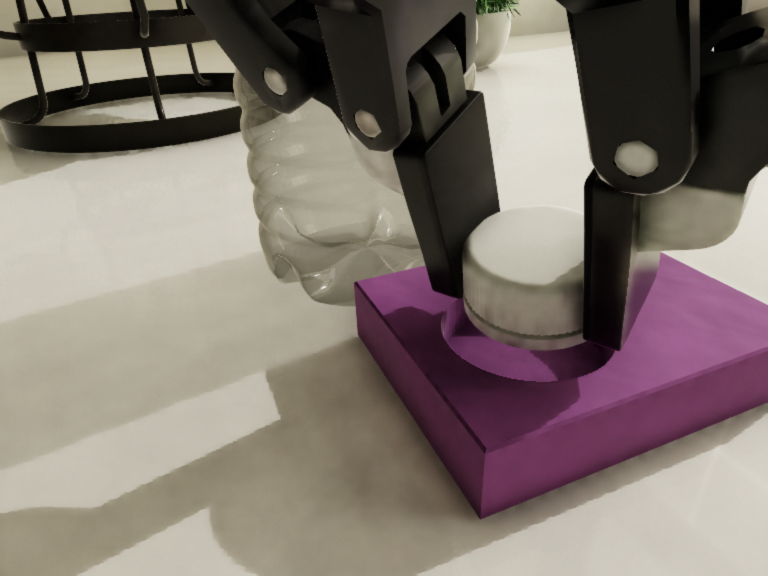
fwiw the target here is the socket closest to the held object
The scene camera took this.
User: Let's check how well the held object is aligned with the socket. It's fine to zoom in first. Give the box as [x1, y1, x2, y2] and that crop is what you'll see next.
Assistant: [340, 120, 730, 510]
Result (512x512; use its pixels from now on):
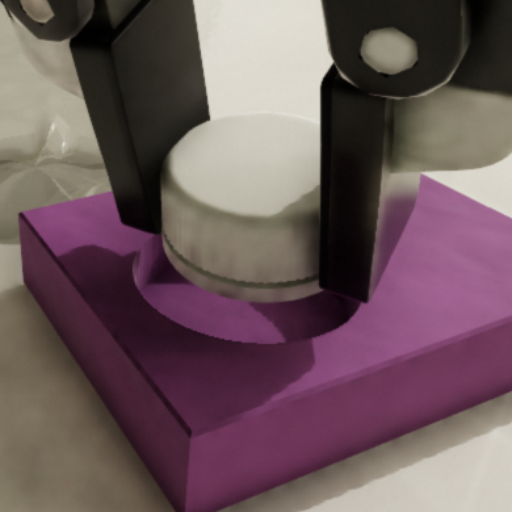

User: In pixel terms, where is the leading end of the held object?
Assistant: (257, 235)

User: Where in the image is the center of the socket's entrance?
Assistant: (244, 271)

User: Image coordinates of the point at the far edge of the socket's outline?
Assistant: (250, 218)

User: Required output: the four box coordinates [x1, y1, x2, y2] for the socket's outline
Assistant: [132, 216, 363, 343]

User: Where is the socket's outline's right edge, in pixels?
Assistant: (363, 286)

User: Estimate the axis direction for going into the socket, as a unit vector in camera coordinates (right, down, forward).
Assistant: [0.04, 0.87, 0.50]

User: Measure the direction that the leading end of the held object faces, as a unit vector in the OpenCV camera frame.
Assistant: [0.13, 0.77, 0.62]

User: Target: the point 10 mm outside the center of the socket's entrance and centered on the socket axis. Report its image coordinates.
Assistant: (250, 218)

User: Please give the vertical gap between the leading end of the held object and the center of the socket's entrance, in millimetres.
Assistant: 5.7

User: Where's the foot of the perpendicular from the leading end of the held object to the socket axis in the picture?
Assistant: (247, 242)

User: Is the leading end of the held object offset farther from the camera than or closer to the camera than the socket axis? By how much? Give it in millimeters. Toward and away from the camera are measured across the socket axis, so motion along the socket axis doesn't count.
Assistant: 2.4 mm farther

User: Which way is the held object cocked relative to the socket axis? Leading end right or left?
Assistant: Right

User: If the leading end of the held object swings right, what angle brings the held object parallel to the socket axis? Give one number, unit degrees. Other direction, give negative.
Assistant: -3

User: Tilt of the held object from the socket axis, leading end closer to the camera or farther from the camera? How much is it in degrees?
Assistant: 10° farther
